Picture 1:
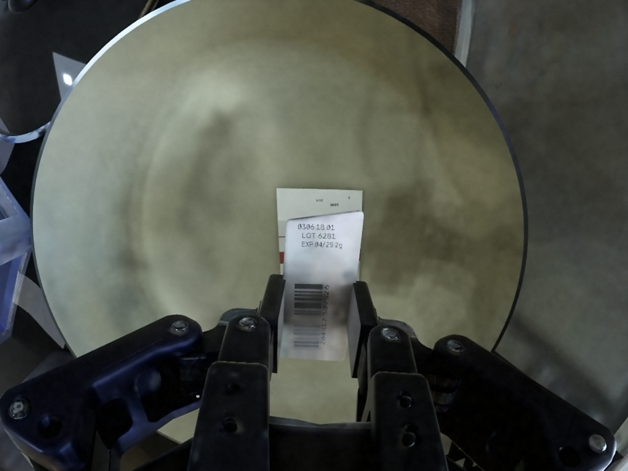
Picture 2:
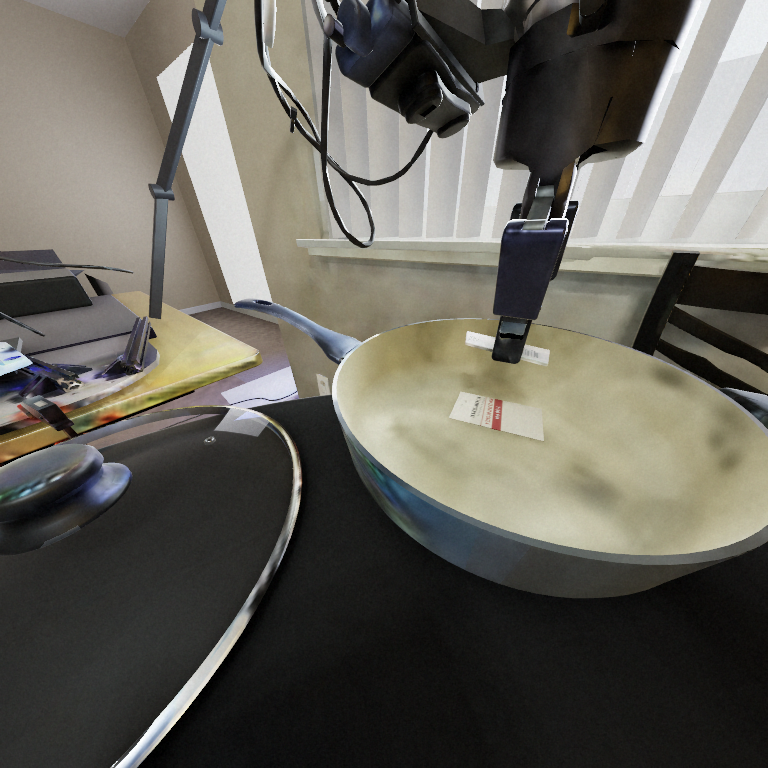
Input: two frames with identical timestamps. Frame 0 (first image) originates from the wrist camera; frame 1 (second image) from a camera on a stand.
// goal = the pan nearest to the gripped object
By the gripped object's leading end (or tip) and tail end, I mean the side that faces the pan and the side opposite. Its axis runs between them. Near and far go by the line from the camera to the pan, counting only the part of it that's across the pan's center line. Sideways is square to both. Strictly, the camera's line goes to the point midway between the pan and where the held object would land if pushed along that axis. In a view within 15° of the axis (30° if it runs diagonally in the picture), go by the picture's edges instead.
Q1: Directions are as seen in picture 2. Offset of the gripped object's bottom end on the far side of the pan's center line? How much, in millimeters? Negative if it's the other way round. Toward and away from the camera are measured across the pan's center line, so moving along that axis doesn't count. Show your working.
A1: Picture 2: leading end at (503, 348), pan at (504, 371)
Picture 1: leading end at (316, 293), pan at (251, 294)
Let g be the gap along the axis, d the offset away from picture 2's camera, and s the offset to the right in picture 2
s ≈ -5.0 mm
In picture 2 it looks 19.3 mm out along the axis: 0.89 g + 0.45 d + 0.01 s = 19.3
In picture 1 it looks 24.5 mm across the axis (right is positive): 0.93 d + 0.37 s = 24.5
Solving: g = 7.4 mm, d = 28.3 mm
=> 28.3
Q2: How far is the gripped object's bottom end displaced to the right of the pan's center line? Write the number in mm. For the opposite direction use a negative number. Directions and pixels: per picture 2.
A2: -5.0
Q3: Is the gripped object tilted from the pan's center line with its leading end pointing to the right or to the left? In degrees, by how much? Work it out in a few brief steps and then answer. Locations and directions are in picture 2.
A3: Leading end at (503, 348)
10 mm back along its center line: (507, 338)
If it were straight, that would be at (505, 337)
The difference has a component of 1.1 px to the right
At about 1.28 px/mm, that's 1.1 / 1.28 = 0.9 mm
Its tail end leans asin(0.9 / 10) = 5° that way, so its leading end points to the left
=> left, 5 deg
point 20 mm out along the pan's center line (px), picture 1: (242, 316)
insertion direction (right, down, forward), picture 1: [-0.02, -0.26, 0.97]
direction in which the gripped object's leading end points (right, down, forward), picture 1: [-0.02, -0.35, 0.94]
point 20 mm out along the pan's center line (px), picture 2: (510, 348)
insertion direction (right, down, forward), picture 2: [0.03, 0.85, 0.53]
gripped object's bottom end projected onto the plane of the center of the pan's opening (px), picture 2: (501, 356)
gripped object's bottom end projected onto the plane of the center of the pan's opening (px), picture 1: (316, 285)
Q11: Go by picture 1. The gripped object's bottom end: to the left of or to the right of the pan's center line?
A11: right
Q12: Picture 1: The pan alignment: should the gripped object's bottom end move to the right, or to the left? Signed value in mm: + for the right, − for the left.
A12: -27.1
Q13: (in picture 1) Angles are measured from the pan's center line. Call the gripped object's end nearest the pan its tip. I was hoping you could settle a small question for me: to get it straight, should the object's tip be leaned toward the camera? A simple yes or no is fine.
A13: No
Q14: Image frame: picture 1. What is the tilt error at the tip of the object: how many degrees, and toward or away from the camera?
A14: 5° toward the camera
